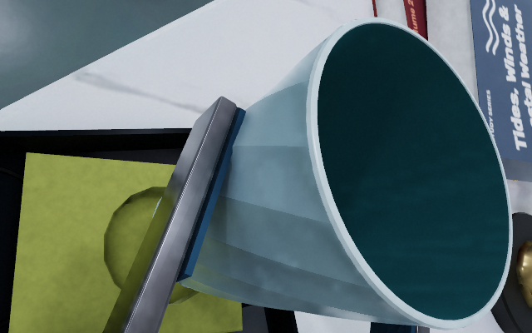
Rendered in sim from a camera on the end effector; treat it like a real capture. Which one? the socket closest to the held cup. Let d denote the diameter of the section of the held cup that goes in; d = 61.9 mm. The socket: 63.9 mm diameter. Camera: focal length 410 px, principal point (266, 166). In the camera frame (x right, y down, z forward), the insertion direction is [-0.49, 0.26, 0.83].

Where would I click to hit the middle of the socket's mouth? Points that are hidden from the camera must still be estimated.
(166, 244)
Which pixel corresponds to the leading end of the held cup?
(207, 231)
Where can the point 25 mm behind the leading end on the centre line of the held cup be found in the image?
(233, 223)
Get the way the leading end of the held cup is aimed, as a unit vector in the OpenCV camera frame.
[-0.58, 0.27, 0.77]
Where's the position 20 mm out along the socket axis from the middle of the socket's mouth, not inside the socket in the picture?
(177, 239)
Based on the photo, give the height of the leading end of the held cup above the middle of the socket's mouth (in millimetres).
27.7 mm
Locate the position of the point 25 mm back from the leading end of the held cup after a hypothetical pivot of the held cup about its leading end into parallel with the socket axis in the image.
(228, 224)
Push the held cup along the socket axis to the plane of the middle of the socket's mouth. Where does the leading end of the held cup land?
(189, 237)
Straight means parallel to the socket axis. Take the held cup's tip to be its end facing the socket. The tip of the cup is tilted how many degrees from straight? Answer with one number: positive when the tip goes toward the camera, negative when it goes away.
+5.7°
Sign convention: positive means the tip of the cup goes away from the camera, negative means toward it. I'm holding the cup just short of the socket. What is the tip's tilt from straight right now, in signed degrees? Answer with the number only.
-5.7
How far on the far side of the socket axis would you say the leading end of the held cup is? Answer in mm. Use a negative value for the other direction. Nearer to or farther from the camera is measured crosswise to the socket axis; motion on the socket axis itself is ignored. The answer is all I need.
13.4
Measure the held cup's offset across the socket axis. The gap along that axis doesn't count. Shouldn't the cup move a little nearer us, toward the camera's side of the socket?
Yes
